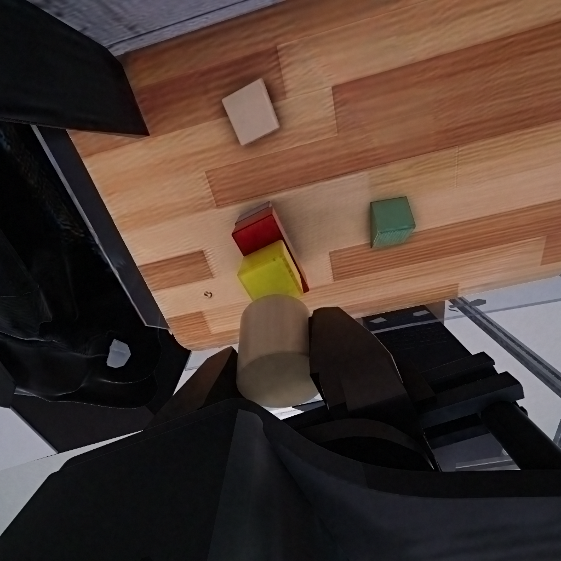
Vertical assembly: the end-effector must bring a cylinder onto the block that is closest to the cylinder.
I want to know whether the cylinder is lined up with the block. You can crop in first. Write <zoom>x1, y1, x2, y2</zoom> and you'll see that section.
<zoom>170, 190, 390, 410</zoom>
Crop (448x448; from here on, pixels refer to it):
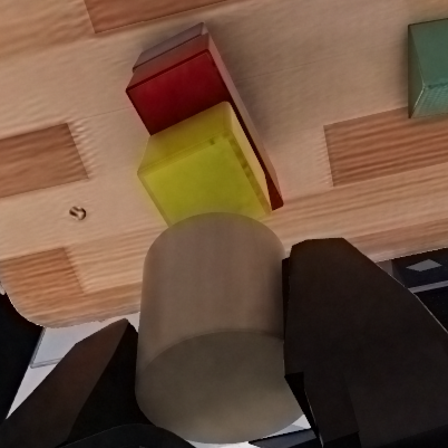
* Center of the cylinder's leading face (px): (215, 269)
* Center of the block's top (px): (205, 196)
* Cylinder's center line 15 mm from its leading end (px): (221, 325)
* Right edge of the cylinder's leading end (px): (286, 267)
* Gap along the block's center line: 42.1 mm
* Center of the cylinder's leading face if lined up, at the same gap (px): (200, 291)
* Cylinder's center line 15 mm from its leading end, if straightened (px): (215, 319)
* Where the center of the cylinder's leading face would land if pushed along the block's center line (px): (216, 178)
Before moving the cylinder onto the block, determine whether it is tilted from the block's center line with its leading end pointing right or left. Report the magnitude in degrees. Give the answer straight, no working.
4° left
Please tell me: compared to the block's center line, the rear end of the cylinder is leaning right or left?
Right
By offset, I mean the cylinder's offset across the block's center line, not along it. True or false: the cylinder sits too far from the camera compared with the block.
False
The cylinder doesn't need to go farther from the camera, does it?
Yes, it does.
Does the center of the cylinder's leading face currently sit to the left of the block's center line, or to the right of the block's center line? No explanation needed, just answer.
Right
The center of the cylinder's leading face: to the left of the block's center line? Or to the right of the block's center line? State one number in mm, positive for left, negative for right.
-3.0
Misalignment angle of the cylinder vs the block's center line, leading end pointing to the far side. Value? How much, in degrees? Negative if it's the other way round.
-6
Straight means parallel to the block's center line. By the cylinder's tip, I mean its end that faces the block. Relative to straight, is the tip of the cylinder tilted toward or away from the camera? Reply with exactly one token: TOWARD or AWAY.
TOWARD
